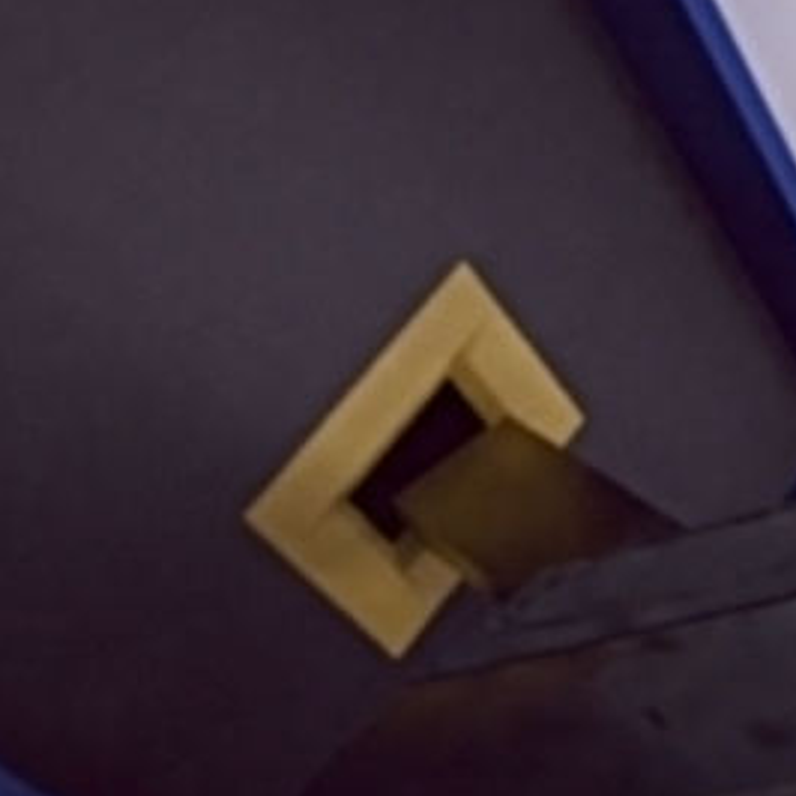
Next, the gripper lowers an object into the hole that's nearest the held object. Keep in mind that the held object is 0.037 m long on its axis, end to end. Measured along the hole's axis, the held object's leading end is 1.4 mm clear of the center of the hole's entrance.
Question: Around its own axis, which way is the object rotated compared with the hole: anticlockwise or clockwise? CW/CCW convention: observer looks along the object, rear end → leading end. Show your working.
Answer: Across its leading end, its midline runs from [403, 521] to [519, 435]
Matched to the hole, that would run from [409, 529] to [514, 427]
So it's rolled about 9° clockwise
Answer: Clockwise
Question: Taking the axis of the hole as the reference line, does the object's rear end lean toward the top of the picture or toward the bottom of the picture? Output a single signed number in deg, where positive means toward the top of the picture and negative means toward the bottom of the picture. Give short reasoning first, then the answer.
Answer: Leading end at [462, 477]
10 mm back along its center line: [527, 522]
If it were straight, that would be at [543, 500]
The difference has a component of 25.6 px toward the bottom of the picture
At about 13.69 px/mm, that's 25.6 / 13.69 = 1.9 mm
Its rear end leans asin(1.9 / 10) = 11° that way, so its leading end points toward the top of the picture
Answer: -11
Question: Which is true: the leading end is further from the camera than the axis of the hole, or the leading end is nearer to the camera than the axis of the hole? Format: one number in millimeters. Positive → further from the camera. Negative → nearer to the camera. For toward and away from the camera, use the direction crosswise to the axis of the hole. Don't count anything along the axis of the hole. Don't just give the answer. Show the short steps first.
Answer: Leading end at [462, 477], hole at [430, 463]
Gap along the axis ≈ 1.4 mm
Pushed straight in, it lands at [451, 474]
Its miss has a component of 23.0 px further from the camera
Scale that way ≈ 10.7 px/mm
Offset = 23.0 / 10.7 = 2.1 mm
Answer: 2.1
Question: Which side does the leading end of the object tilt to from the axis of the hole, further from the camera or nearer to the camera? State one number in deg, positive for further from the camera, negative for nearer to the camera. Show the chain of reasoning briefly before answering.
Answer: Leading end at [462, 477]
10 mm back along its center line: [527, 522]
If it were straight, that would be at [543, 500]
The difference has a component of 8.2 px nearer to the camera
At about 10.64 px/mm, that's 8.2 / 10.64 = 0.8 mm
Its rear end leans asin(0.8 / 10) = 5° that way, so its leading end points further from the camera
Answer: 5
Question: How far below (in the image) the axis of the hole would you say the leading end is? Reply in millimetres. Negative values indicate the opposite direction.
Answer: 0.4
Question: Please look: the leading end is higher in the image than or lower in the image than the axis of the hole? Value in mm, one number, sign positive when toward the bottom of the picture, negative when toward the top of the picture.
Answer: 0.4
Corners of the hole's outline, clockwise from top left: [459, 359], [514, 427], [402, 566], [339, 502]
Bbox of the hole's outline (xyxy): [339, 359, 514, 566]
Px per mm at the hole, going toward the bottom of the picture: 13.0
